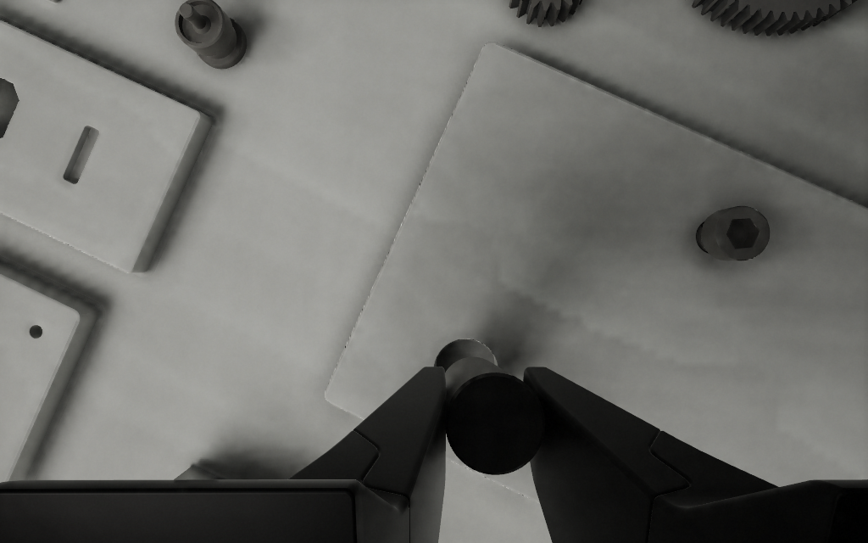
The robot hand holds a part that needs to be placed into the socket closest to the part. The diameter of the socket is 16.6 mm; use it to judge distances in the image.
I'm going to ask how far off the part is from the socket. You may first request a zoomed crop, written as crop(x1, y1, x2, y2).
crop(320, 260, 580, 520)
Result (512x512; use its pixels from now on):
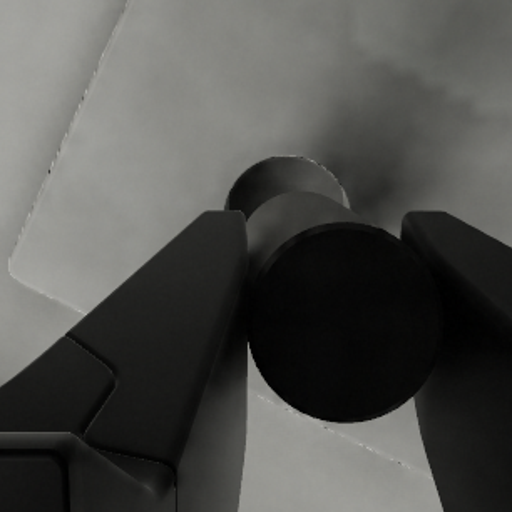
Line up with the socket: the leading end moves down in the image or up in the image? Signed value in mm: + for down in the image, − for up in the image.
-2.7
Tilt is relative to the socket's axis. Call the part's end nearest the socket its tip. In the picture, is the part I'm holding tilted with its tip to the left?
Yes
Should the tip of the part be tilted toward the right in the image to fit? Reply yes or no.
yes
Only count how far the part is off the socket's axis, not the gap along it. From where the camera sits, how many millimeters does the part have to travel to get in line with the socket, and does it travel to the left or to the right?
1.6 mm, to the left
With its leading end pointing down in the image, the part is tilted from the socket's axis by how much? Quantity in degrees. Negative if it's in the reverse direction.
6
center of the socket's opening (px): (287, 218)
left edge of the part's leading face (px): (237, 255)
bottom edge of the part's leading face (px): (301, 320)
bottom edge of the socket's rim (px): (287, 281)
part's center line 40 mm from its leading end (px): (334, 305)
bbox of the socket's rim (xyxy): [224, 156, 349, 280]
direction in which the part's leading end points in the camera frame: [0.00, 0.10, 1.00]
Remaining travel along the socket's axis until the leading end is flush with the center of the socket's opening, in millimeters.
Unclear from nearly end-on: roughly 0 to 15 mm. A side view would help.
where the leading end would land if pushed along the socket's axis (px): (299, 238)
